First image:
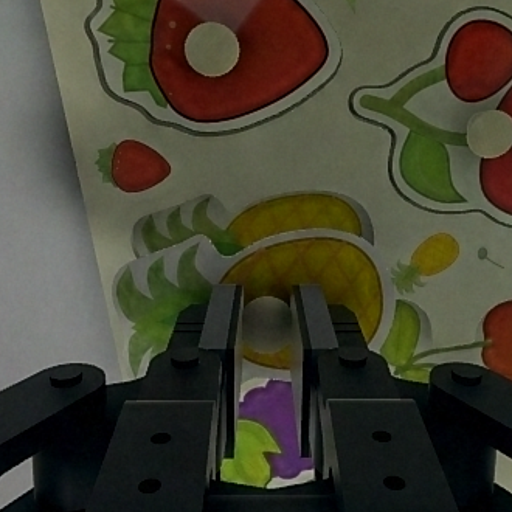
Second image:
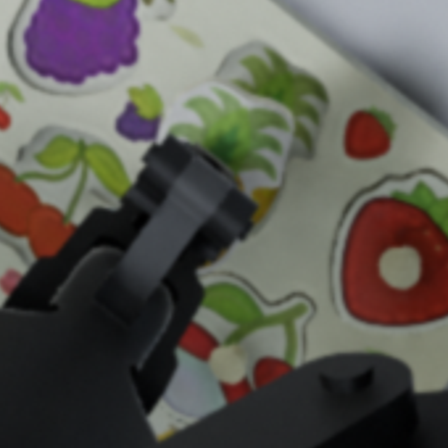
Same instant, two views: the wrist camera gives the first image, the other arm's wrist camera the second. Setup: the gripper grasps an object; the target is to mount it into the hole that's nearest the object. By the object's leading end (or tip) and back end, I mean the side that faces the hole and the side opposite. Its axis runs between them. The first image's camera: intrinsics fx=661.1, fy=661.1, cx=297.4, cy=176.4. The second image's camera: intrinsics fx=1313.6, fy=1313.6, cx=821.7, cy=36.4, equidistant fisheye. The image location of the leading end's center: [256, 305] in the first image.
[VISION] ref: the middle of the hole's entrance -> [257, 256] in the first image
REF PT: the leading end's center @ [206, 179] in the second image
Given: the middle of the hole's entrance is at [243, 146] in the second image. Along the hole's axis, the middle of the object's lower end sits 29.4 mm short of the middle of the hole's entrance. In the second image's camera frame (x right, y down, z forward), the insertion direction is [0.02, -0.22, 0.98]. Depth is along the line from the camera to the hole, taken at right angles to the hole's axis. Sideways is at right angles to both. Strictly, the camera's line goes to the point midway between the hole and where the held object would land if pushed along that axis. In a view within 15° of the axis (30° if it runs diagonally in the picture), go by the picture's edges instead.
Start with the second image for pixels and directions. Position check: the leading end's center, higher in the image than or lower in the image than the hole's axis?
lower
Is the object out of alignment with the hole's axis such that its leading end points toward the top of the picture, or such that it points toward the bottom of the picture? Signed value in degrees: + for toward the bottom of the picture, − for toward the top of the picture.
-22
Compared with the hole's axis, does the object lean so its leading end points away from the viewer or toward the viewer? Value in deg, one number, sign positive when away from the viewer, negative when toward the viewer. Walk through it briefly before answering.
Leading end at [206, 179]
10 mm back along its center line: [202, 199]
If it were straight, that would be at [190, 191]
The difference has a component of 3.2 px toward the viewer
At about 2.85 px/mm, that's 3.2 / 2.85 = 1.1 mm
Its back end leans asin(1.1 / 10) = 6° that way, so its leading end points away from the viewer
Answer: 6
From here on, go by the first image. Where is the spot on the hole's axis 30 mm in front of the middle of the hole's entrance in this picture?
[258, 313]
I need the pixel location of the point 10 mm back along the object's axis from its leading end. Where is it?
[256, 312]
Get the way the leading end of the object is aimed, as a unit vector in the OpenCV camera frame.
[-0.06, 0.03, 1.00]
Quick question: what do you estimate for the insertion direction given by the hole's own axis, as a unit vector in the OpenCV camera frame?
[-0.07, -0.36, 0.93]
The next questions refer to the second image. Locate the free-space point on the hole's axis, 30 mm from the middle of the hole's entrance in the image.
[199, 176]
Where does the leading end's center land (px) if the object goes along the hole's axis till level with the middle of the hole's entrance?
[248, 149]
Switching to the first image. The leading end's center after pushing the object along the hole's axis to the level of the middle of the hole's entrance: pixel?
[255, 250]
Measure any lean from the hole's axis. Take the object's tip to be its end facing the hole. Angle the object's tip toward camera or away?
toward
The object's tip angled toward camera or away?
away
